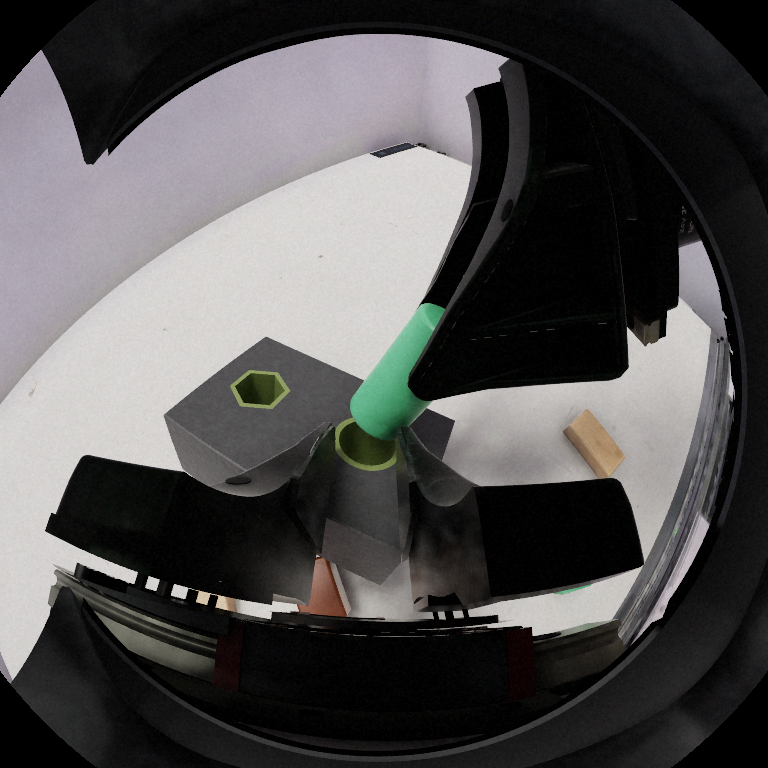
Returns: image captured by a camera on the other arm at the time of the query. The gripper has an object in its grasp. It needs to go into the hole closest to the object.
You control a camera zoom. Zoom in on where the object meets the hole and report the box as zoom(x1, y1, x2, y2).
zoom(280, 330, 430, 480)
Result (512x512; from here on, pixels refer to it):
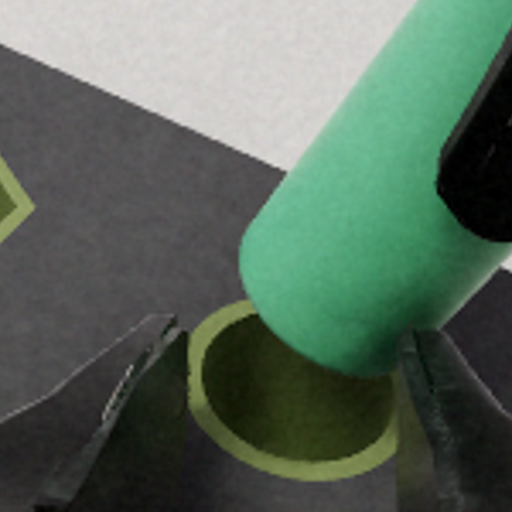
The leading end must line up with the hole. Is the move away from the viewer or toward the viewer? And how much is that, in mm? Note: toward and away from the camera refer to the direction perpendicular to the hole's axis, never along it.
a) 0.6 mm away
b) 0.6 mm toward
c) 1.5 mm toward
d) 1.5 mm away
c
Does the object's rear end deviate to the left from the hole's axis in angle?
No
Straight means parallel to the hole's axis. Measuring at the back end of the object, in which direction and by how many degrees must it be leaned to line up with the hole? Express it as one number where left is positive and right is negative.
+17.6°
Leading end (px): (327, 295)
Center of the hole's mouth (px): (299, 382)
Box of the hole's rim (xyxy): [201, 310, 395, 462]
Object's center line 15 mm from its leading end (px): (380, 232)
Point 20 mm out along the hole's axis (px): (325, 296)
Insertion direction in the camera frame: [-0.23, 0.75, 0.62]
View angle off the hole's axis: 41.1 deg
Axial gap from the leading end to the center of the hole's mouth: 18.8 mm
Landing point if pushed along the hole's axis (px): (302, 375)
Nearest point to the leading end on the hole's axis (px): (324, 302)
